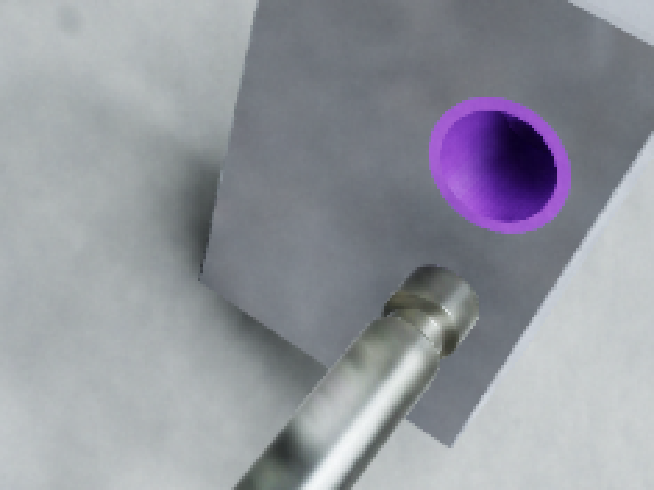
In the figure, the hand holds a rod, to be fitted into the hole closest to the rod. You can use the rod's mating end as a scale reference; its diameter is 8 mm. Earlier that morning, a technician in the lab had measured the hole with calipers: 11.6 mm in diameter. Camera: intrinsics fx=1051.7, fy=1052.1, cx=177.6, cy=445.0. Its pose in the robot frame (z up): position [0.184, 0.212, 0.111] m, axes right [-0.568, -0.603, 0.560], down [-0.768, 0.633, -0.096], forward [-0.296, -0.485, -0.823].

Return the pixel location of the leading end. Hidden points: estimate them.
(442, 297)
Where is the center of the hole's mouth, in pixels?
(496, 167)
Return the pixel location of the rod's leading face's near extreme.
(463, 274)
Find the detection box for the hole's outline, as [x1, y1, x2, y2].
[440, 110, 556, 221]
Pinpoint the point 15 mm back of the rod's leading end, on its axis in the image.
(366, 394)
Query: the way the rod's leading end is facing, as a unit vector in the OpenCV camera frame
[0.58, -0.65, 0.49]
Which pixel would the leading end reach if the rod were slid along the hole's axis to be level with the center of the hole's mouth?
(481, 251)
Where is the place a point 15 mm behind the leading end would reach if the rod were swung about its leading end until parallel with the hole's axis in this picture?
(362, 391)
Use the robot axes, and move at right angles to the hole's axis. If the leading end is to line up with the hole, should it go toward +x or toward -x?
+x
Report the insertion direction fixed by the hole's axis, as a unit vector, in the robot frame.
[0.00, -1.00, 0.00]
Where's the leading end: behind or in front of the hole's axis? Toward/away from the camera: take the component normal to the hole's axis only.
behind
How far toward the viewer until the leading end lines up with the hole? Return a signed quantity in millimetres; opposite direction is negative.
9.0
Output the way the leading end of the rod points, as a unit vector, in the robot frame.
[0.03, -1.00, -0.01]
